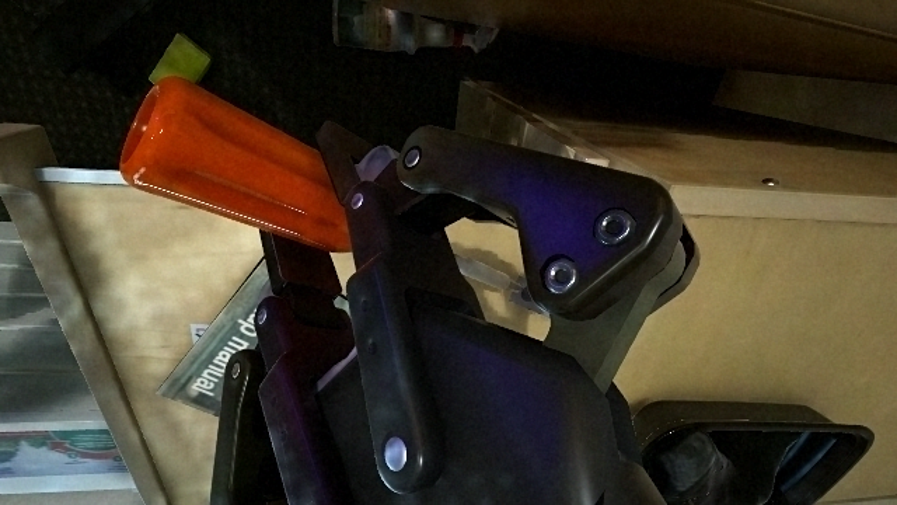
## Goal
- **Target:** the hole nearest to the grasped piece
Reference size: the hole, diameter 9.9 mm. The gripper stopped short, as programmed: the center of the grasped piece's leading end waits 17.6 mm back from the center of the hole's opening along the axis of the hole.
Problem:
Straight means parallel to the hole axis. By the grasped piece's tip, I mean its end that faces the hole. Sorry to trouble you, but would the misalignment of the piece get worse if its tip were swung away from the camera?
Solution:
No

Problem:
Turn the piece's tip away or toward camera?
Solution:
away

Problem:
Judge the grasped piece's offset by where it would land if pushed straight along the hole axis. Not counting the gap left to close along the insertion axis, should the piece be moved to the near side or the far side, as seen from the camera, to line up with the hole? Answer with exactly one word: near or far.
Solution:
far

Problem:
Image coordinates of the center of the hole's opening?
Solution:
[528, 294]

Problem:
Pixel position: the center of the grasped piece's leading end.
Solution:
[521, 290]

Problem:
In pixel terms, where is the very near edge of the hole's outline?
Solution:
[535, 297]

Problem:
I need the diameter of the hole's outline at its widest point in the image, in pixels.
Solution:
16

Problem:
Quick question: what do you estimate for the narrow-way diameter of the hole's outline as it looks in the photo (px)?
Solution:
15

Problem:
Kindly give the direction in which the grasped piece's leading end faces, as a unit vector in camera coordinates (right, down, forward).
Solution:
[0.61, 0.28, 0.74]

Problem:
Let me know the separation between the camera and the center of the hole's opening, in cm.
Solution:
25.7 cm

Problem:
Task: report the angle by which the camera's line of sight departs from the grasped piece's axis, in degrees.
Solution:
30

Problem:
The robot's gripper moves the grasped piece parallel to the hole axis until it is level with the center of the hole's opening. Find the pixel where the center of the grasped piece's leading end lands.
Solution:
[531, 294]
